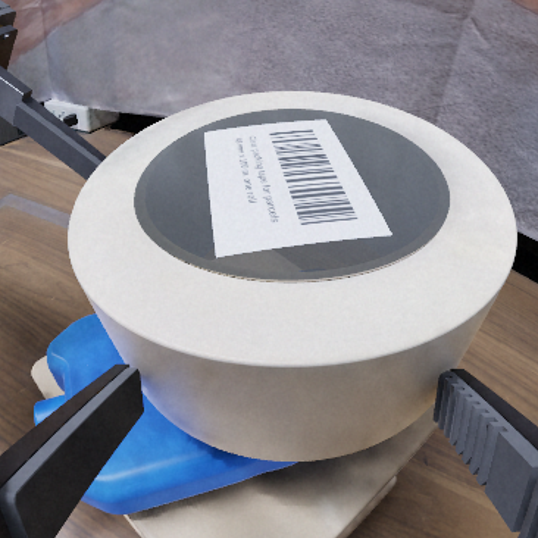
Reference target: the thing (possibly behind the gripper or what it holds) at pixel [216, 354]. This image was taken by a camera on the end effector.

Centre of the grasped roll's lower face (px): [292, 292]
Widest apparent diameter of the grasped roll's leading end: 339 px
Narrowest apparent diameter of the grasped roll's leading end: 269 px
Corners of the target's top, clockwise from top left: [48, 323], [328, 264], [412, 394], [61, 496]
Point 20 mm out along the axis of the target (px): [215, 317]
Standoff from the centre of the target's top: 27.3 mm
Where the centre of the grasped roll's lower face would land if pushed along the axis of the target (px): [283, 345]

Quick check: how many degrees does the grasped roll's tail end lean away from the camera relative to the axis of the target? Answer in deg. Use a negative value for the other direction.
-6

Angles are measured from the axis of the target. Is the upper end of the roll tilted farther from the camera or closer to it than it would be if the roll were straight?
closer

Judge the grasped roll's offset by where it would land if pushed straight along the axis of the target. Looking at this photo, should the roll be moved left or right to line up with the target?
It should be moved left.

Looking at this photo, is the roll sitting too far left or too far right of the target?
It's sitting too far right.

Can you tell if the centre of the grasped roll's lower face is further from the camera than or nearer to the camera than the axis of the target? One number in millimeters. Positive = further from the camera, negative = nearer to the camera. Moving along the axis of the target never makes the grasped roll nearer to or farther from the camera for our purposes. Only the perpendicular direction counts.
6.7

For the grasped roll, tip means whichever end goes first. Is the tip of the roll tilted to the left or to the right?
The tip is tilted to the right.

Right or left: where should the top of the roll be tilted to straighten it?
right
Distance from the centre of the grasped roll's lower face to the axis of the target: 26.1 mm
